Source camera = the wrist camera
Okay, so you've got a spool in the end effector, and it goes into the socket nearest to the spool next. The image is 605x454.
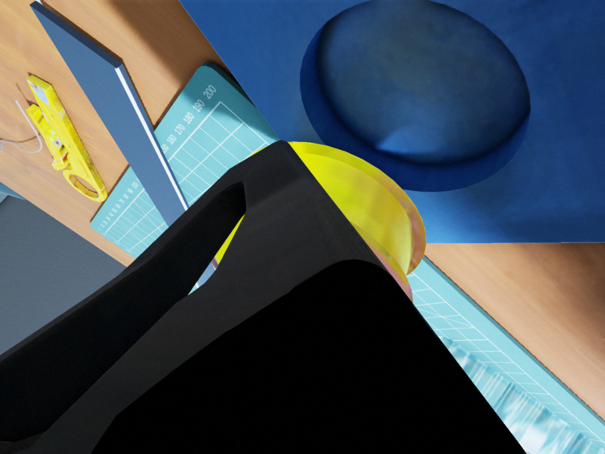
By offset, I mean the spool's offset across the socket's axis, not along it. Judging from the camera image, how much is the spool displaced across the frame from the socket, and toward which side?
4.9 mm toward the left

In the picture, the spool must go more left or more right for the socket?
More right

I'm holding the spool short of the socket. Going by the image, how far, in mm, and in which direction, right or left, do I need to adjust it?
4.9 mm, right

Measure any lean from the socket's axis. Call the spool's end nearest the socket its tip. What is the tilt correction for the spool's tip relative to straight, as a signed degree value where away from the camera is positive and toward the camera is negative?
-5°

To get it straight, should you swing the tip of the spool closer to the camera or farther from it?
closer

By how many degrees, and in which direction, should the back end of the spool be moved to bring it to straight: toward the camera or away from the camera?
5°, away from the camera

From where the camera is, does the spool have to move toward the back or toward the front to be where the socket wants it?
front
